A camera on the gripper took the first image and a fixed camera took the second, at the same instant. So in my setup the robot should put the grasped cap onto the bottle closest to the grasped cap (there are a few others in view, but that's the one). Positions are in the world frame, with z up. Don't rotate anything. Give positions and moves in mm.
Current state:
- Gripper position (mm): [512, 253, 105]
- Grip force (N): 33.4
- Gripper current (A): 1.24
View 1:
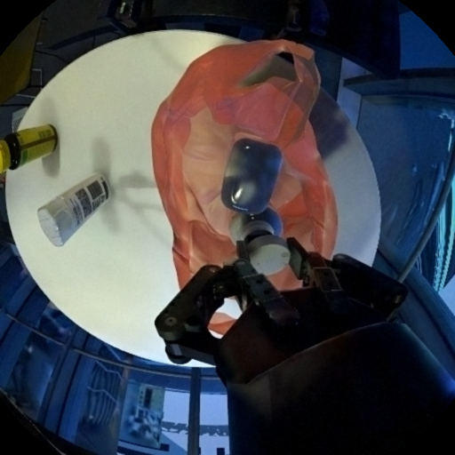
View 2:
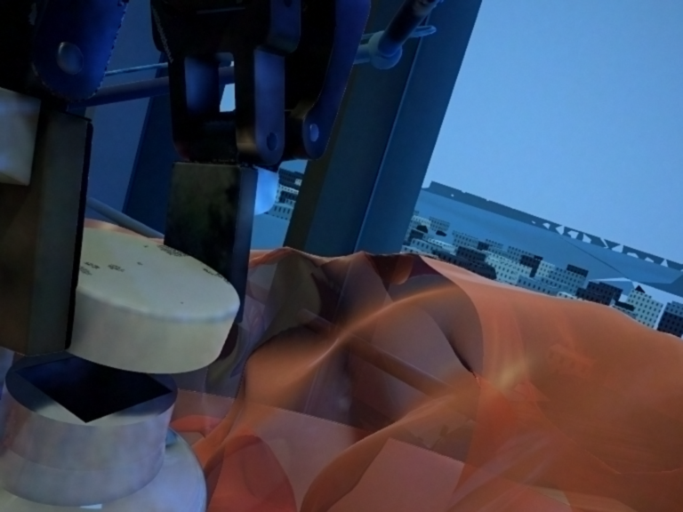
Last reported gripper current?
1.24 A
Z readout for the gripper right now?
105
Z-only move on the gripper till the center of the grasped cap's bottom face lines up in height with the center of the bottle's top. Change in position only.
[0, 0, -13]
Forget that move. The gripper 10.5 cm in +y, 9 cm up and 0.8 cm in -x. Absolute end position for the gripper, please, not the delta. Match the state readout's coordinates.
[504, 358, 195]
